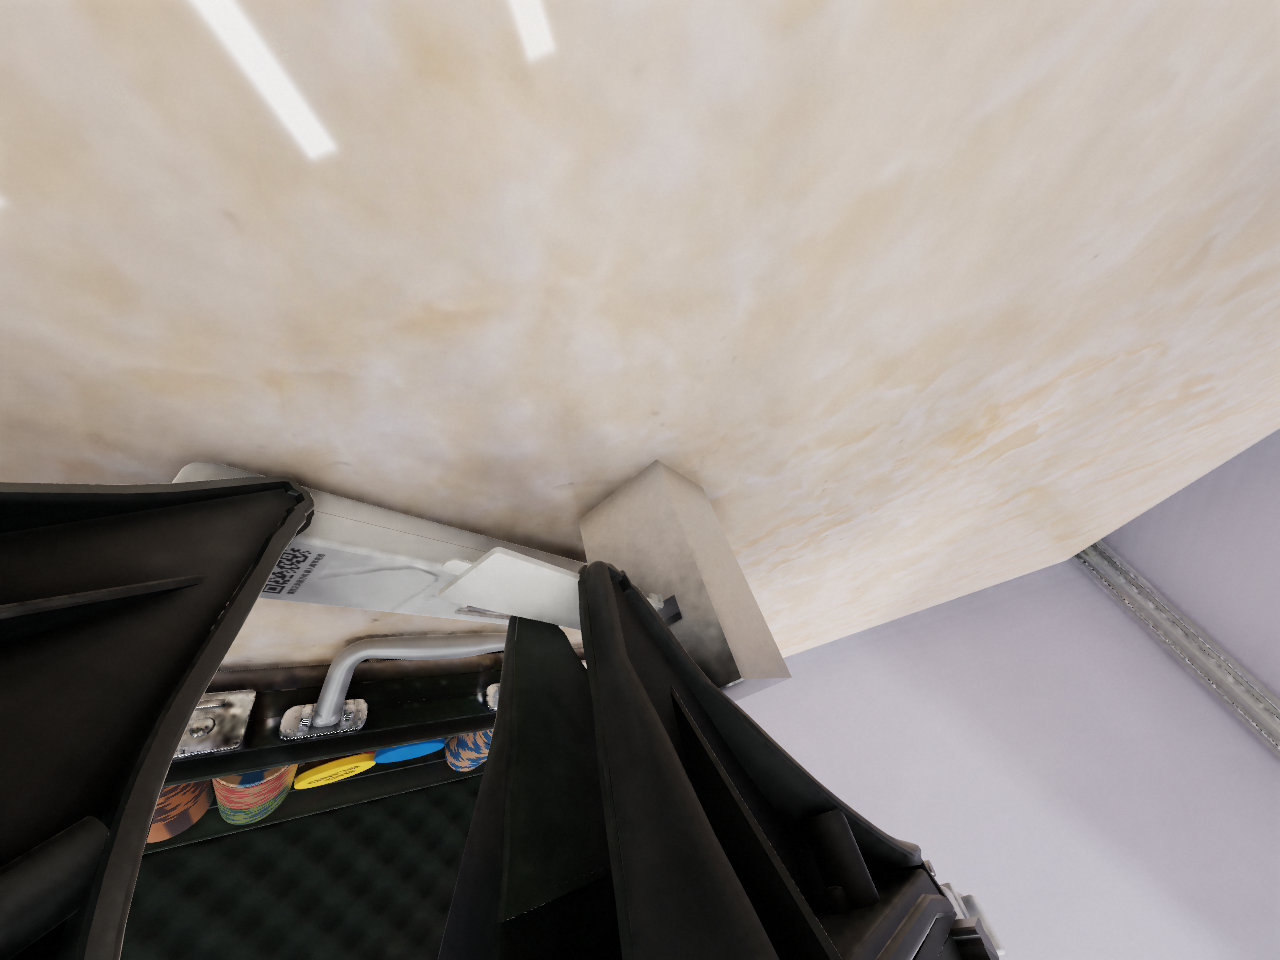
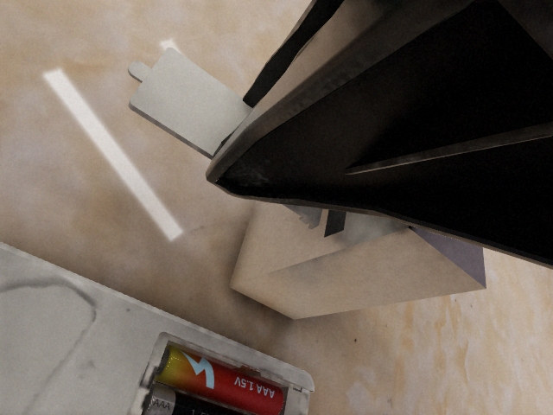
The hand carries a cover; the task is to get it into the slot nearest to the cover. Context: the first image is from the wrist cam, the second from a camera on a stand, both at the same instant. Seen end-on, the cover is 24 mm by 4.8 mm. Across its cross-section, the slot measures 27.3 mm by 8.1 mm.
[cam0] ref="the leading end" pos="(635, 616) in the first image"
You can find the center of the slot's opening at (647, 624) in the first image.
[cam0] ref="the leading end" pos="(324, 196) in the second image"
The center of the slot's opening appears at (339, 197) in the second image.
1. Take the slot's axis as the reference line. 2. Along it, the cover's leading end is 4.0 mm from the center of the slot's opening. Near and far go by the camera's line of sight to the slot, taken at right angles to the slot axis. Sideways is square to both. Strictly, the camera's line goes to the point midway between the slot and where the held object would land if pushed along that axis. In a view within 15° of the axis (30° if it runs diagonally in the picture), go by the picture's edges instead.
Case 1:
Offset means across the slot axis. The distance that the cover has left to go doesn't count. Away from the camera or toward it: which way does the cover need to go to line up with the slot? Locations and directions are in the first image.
toward
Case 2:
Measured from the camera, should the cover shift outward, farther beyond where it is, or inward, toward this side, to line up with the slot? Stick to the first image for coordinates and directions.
Inward
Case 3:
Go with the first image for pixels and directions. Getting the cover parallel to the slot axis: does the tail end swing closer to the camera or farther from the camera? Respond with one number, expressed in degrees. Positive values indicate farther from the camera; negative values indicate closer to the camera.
-1
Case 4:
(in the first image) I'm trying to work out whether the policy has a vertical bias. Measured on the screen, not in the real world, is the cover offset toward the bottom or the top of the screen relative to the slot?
Top
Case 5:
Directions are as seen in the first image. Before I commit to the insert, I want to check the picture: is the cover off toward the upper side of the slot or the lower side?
It's off toward the upper side in the picture.
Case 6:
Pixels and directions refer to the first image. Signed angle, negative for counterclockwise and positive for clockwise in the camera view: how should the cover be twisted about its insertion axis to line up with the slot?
-2°
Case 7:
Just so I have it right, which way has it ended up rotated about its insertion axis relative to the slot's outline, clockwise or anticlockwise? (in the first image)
Clockwise
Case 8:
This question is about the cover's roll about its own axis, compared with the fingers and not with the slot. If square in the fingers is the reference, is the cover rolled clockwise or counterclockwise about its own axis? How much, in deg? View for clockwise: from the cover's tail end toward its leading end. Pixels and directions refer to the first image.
clockwise, 1°
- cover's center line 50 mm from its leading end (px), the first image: (505, 578)
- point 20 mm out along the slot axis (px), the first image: (605, 618)
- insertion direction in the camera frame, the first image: [0.63, 0.33, 0.70]
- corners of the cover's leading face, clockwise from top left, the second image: (326, 170), (335, 164), (321, 225), (311, 229)
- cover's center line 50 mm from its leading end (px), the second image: (184, 102)
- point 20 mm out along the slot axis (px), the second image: (292, 162)
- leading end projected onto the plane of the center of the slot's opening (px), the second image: (332, 202)
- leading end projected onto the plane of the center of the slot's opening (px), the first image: (643, 617)
